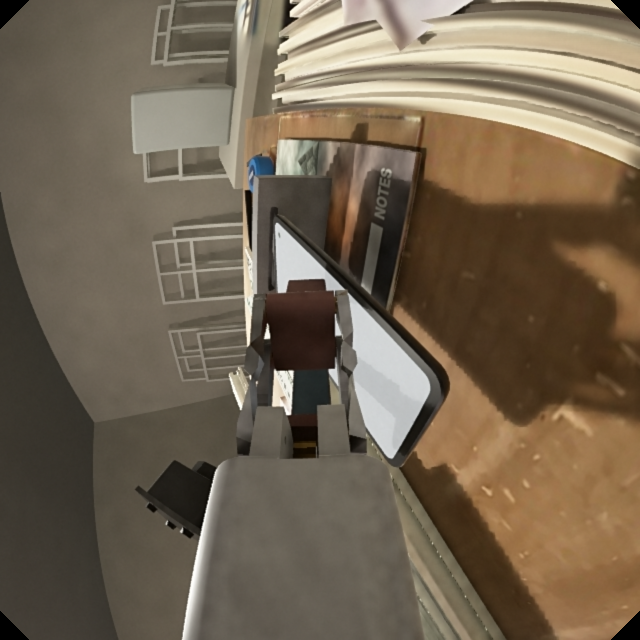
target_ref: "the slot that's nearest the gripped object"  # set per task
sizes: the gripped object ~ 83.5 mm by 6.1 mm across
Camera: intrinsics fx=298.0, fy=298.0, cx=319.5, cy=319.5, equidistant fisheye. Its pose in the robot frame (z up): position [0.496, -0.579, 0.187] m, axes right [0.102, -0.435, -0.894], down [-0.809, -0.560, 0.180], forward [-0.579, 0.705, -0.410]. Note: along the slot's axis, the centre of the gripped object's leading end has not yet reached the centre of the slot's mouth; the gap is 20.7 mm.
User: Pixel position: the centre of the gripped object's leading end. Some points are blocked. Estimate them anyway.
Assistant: (277, 257)

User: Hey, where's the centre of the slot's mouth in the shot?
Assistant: (272, 251)

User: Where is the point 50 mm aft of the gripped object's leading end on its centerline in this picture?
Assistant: (301, 286)

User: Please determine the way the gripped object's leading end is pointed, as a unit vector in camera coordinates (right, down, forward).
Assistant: [-0.45, -0.59, 0.67]

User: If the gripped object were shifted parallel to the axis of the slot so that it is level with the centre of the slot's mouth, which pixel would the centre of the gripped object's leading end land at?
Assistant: (270, 248)

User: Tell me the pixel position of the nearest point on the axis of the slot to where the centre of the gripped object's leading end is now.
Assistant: (279, 260)

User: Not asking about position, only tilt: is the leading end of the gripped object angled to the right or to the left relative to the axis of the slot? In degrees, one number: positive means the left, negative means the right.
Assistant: 1

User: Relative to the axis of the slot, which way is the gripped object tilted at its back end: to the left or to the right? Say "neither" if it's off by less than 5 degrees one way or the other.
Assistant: neither

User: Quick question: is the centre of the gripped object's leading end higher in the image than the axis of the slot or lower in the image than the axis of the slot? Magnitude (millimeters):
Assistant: higher, 3.3 mm

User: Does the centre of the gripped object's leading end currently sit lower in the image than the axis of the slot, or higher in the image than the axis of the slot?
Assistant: higher

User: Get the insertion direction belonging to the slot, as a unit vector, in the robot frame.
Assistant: [0.00, 1.00, 0.00]

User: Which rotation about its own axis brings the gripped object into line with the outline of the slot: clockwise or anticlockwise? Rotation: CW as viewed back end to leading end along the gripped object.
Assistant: clockwise

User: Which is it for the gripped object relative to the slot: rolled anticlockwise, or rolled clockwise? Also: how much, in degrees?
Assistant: anticlockwise, 5 degrees

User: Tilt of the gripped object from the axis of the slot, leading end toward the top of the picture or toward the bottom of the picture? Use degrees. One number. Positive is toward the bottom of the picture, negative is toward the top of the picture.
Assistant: -3

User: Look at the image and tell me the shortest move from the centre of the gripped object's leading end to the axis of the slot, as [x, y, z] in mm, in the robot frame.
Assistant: [-3.0, 0.0, -2.5]
